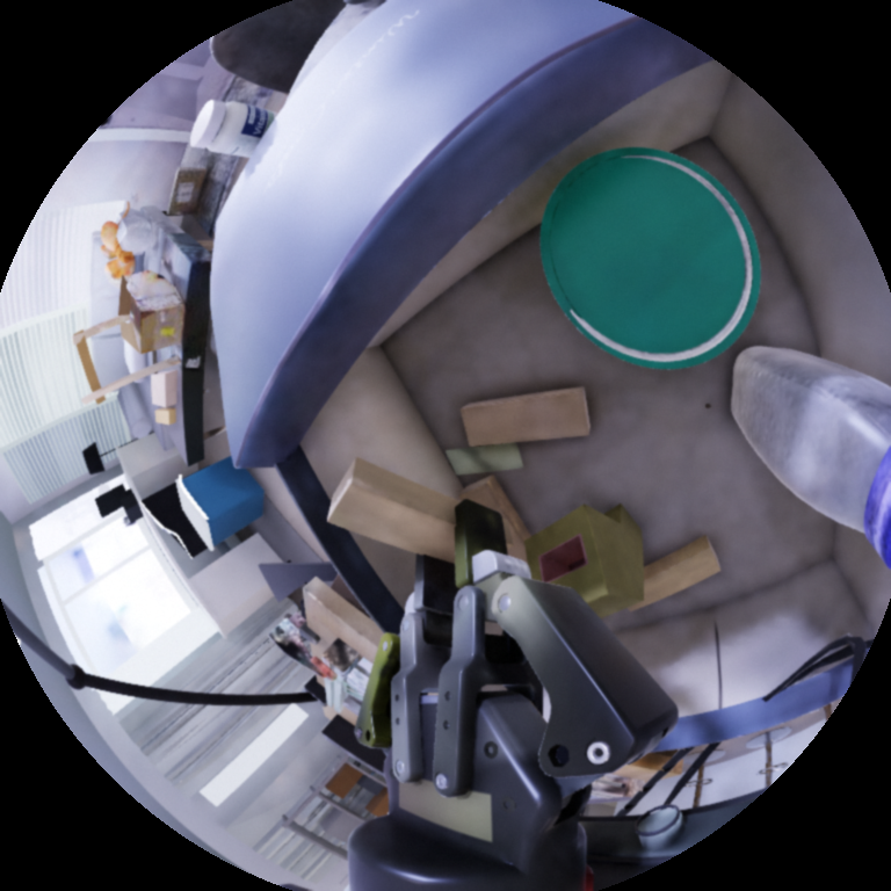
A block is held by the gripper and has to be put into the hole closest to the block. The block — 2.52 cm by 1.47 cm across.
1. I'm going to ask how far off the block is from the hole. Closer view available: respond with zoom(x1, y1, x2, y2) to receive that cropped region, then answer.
zoom(300, 330, 690, 720)
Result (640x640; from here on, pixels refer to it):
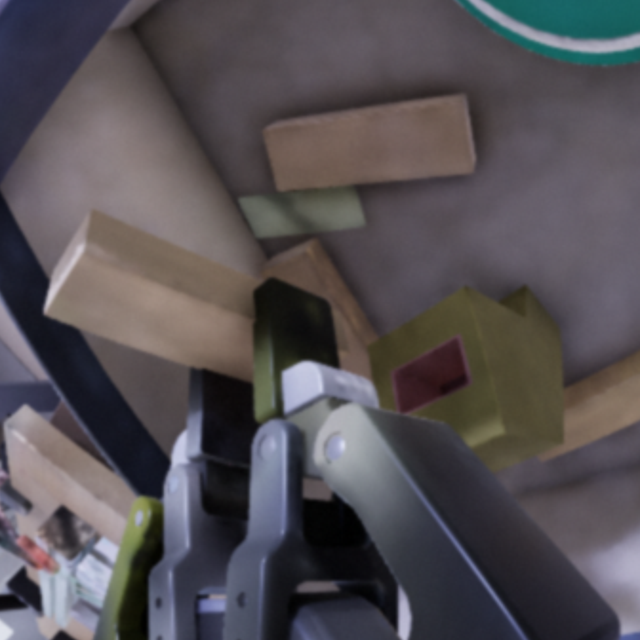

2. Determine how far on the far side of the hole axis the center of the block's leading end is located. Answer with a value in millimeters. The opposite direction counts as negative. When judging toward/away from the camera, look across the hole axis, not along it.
16

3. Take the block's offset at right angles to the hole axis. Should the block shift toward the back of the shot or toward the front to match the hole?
Toward the front

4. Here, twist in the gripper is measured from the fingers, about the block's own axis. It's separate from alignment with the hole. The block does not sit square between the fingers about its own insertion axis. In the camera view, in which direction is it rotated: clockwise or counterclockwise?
Counterclockwise

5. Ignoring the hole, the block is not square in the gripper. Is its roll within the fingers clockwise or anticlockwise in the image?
Anticlockwise

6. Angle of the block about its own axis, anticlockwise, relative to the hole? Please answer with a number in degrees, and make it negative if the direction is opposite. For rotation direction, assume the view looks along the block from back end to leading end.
8

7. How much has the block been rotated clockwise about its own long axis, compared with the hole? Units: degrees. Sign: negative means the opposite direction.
-8

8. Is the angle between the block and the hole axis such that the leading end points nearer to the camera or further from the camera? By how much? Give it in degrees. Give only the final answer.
nearer, 1°

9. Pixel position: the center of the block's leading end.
(316, 355)

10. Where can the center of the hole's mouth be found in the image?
(428, 377)

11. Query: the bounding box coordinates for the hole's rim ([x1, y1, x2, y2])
[393, 337, 468, 415]

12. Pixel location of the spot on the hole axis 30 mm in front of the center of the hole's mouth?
(361, 355)

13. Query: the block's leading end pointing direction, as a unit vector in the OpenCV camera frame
[0.83, 0.41, 0.39]

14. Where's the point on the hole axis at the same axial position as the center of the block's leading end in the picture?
(357, 354)

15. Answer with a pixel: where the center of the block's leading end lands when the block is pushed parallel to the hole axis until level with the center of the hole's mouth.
(388, 378)
